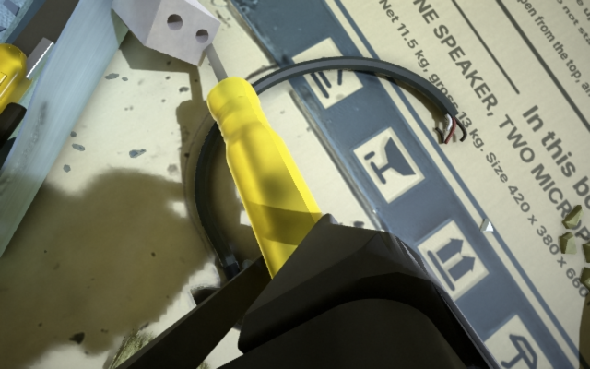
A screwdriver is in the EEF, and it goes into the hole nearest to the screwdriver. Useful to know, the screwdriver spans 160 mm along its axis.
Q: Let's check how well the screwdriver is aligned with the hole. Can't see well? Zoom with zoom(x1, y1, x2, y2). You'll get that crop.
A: zoom(170, 0, 270, 100)
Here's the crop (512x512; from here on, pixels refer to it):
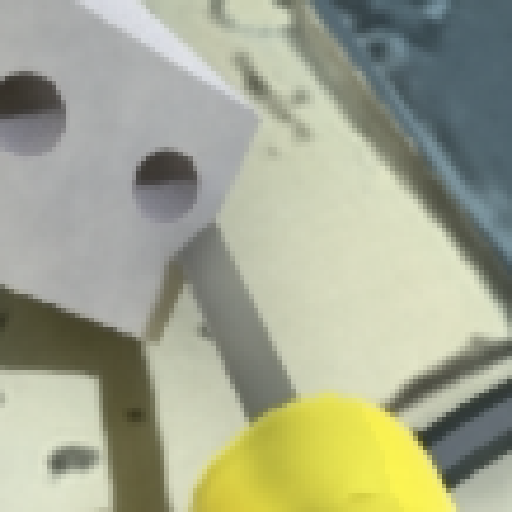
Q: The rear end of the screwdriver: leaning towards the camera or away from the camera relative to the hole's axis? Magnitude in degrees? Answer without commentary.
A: Towards, 8.9 deg
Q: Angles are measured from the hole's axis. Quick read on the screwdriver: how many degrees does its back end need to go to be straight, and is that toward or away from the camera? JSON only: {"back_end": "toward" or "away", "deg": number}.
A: {"back_end": "away", "deg": 8.9}
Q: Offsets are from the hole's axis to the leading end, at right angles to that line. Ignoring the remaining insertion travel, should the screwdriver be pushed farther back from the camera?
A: No.
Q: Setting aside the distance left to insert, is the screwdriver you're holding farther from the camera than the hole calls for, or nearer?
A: Farther
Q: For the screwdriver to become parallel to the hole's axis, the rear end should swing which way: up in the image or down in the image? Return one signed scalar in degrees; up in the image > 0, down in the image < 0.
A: +12.6
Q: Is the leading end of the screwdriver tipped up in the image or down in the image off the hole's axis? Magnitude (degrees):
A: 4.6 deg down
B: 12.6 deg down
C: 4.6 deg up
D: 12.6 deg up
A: D
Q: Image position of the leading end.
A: (195, 238)
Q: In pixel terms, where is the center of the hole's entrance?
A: (166, 186)
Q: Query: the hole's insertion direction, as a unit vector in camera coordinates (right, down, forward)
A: [-0.63, -0.70, 0.33]
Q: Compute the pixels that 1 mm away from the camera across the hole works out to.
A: 8.1
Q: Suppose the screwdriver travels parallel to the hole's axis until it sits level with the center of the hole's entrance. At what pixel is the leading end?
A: (182, 225)
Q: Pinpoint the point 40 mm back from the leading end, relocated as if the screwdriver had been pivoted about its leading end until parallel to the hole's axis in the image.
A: (385, 430)
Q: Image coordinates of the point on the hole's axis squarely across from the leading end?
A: (179, 200)
